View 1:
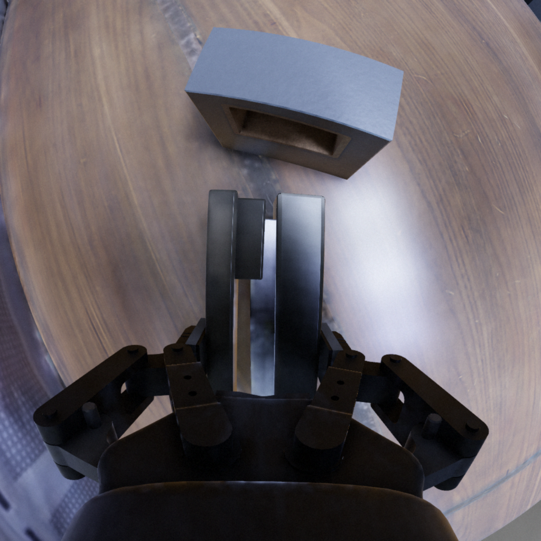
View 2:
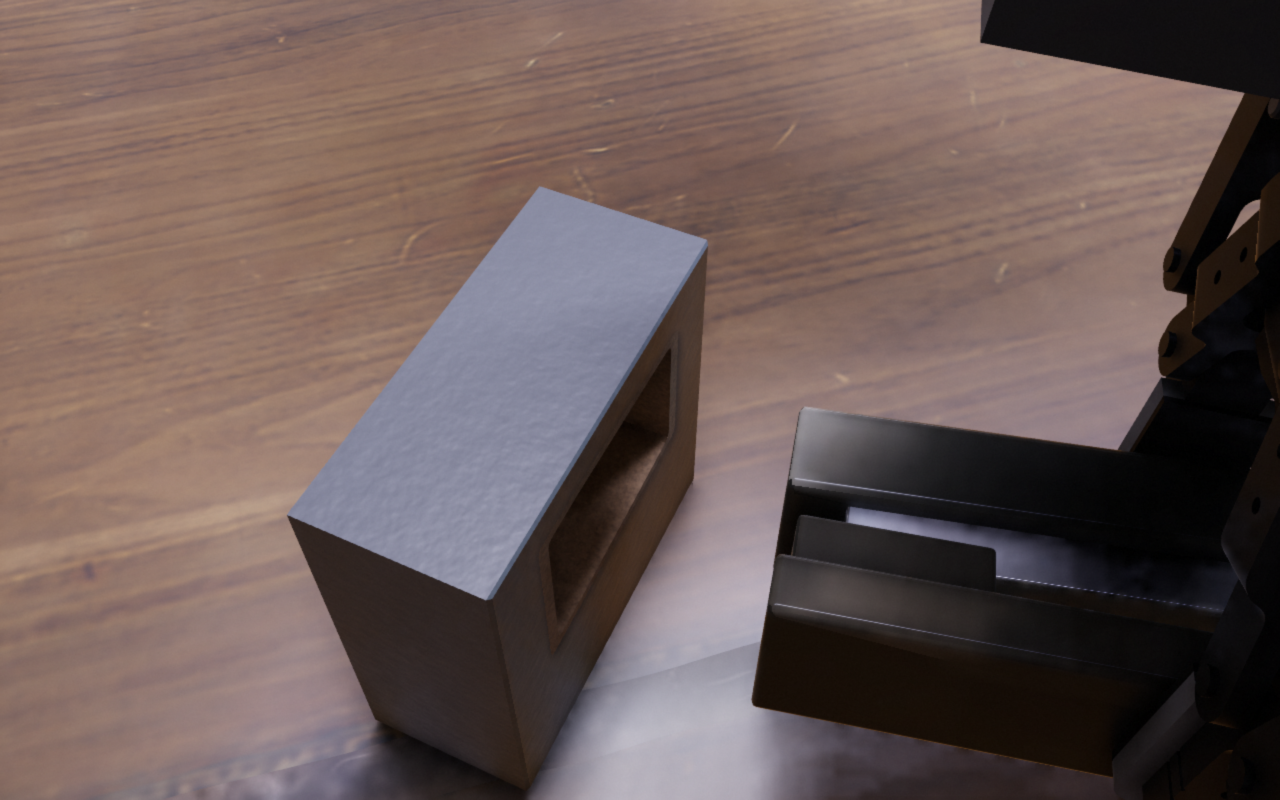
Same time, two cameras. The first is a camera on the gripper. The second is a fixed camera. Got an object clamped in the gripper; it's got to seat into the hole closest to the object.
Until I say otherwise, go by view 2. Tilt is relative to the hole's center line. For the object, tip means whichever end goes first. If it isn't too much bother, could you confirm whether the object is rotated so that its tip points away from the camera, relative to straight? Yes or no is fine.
No
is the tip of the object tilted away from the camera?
no
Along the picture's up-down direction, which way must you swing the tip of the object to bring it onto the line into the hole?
Upward
